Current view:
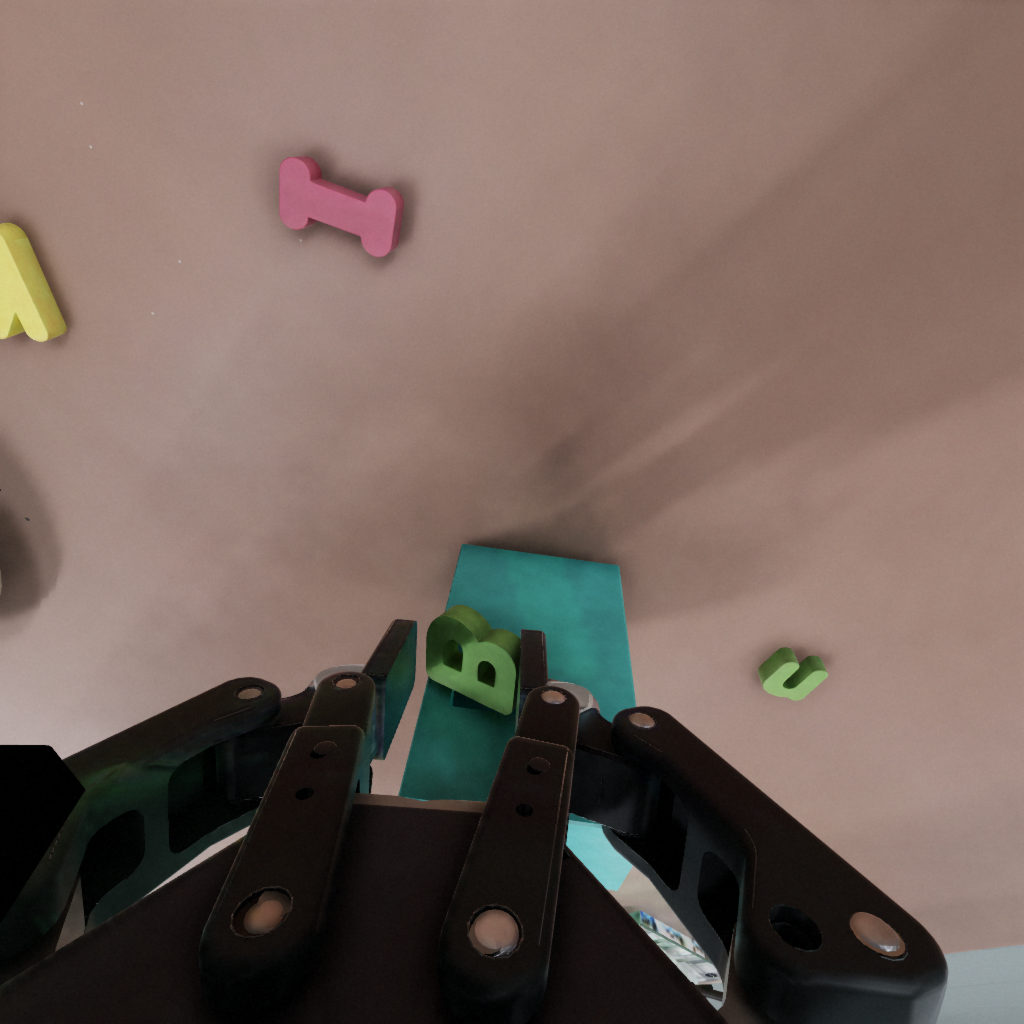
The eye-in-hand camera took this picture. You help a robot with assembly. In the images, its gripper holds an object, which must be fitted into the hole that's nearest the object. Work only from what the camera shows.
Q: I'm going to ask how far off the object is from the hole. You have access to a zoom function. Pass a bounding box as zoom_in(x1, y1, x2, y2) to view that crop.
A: zoom_in(300, 550, 570, 820)
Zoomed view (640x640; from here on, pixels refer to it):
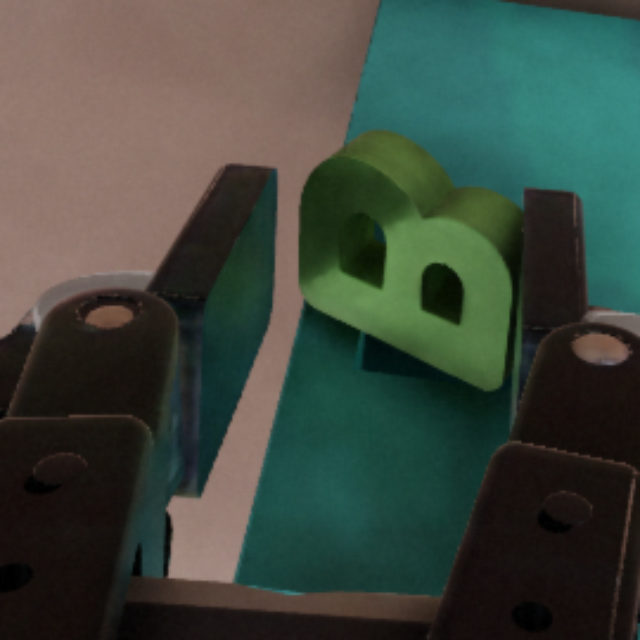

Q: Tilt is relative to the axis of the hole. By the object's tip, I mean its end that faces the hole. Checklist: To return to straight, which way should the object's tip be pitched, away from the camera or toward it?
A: The tip should be pitched 15.0° away from the camera.

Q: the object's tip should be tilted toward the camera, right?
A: no

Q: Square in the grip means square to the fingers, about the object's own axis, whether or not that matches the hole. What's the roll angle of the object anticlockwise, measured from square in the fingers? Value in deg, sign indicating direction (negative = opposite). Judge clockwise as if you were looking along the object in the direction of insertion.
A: -27.2

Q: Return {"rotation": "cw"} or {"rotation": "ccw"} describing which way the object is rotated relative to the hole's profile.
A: {"rotation": "cw"}

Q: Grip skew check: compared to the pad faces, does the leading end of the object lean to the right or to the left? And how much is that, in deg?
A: Left, 2.4 degrees

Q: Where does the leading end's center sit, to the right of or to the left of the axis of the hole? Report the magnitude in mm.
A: Left, 9.4 mm

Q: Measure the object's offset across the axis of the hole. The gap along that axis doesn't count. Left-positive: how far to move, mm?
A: -9.4 mm
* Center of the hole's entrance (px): (480,355)
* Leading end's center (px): (411,330)
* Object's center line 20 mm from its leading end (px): (424,200)
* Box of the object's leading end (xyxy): [299, 269, 527, 398]
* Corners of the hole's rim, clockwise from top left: (365,309), (602,342), (601,403), (353,369)
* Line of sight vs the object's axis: 49.5 degrees
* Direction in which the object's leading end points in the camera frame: [-0.11, 0.92, 0.37]
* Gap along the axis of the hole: 3.7 mm
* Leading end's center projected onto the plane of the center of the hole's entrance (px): (409,346)
